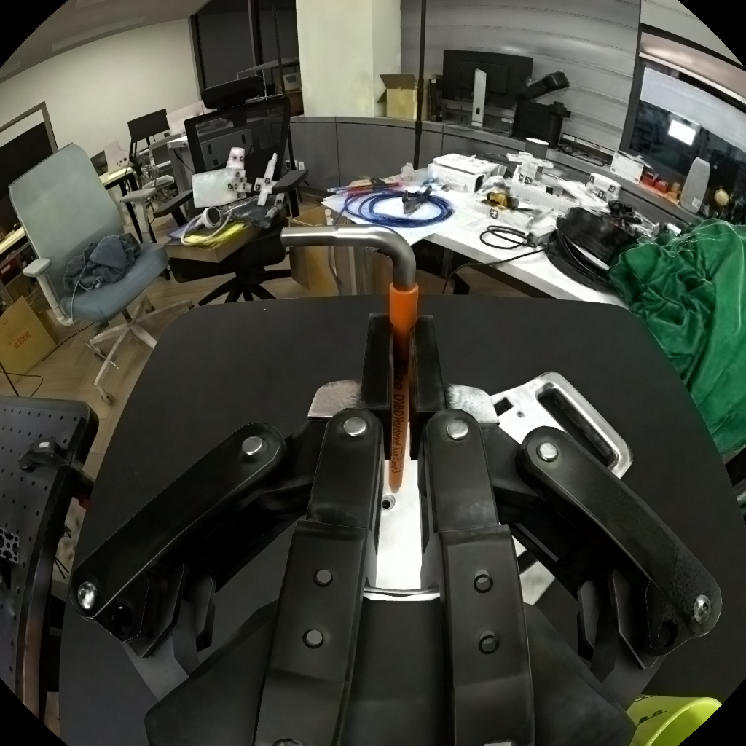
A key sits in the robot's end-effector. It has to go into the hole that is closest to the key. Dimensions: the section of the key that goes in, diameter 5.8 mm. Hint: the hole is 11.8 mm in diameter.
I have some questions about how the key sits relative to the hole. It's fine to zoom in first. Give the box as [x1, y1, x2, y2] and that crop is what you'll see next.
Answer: [350, 450, 450, 550]
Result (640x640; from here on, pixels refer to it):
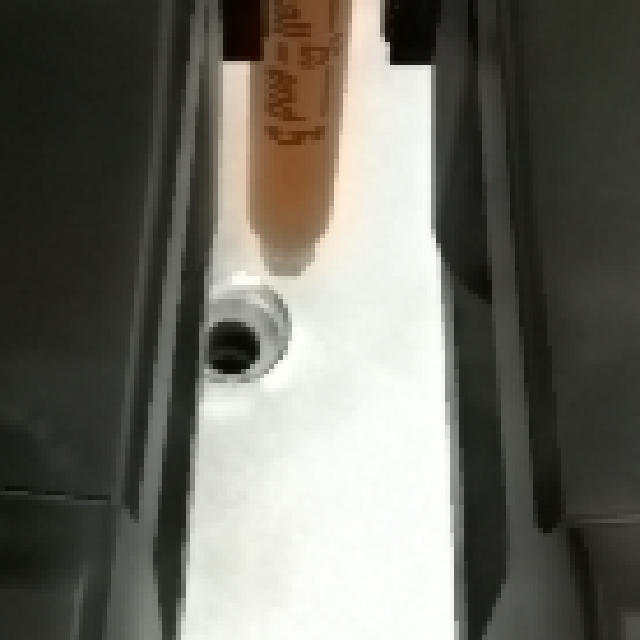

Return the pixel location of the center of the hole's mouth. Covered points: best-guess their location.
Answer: [231, 328]

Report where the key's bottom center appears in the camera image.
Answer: [286, 257]

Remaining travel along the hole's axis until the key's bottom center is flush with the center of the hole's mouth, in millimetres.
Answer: 35.2 mm

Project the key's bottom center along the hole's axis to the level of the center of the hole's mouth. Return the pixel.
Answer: [274, 369]

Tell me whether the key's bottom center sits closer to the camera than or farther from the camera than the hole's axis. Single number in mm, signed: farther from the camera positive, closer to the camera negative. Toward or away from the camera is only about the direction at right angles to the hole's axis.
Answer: -4.5

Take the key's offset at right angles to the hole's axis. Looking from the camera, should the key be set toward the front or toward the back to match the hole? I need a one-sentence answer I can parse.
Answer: It should be set toward the back.

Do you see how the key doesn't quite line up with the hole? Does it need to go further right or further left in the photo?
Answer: It needs to go further left.

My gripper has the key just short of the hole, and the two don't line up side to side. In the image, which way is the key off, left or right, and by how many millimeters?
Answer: Right, 5.0 mm

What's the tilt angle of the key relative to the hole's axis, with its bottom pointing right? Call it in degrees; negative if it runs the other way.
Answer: 1

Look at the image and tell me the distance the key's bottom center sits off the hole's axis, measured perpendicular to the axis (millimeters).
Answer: 6.7
